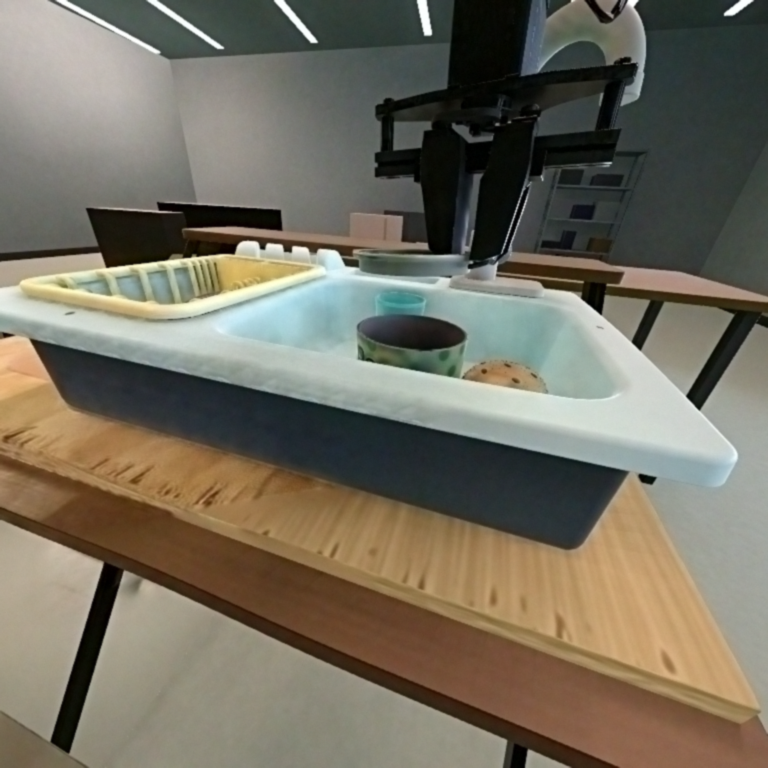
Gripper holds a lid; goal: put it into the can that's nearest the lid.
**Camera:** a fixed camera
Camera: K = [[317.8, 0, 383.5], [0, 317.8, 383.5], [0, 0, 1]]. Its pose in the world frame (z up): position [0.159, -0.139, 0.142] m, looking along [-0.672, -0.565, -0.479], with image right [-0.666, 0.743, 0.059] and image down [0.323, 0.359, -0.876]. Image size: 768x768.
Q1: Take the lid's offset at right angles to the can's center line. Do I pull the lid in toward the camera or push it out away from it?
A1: Pull it in toward the camera, 4.9 mm.
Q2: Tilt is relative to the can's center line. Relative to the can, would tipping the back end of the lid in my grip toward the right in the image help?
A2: Yes
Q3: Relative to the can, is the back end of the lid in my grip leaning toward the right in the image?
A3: No
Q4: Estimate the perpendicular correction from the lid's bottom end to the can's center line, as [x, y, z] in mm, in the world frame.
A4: [2.7, 4.7, 0.0]
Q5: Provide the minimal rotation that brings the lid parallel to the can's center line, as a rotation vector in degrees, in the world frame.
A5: [-4, 1, 0]
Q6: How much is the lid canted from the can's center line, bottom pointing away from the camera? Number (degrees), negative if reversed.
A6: -3
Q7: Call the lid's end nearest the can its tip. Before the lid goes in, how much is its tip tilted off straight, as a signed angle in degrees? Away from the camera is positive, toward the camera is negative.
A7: -3°
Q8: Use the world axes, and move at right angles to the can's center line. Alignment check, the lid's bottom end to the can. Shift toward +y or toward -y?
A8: +y
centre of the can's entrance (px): (411, 329)
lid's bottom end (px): (413, 270)
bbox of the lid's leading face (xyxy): [359, 265, 469, 276]
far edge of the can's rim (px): (413, 314)
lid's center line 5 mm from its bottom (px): (414, 260)
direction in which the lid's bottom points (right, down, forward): [-0.01, 0.90, 0.43]
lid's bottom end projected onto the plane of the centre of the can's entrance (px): (408, 326)
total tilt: 4 deg
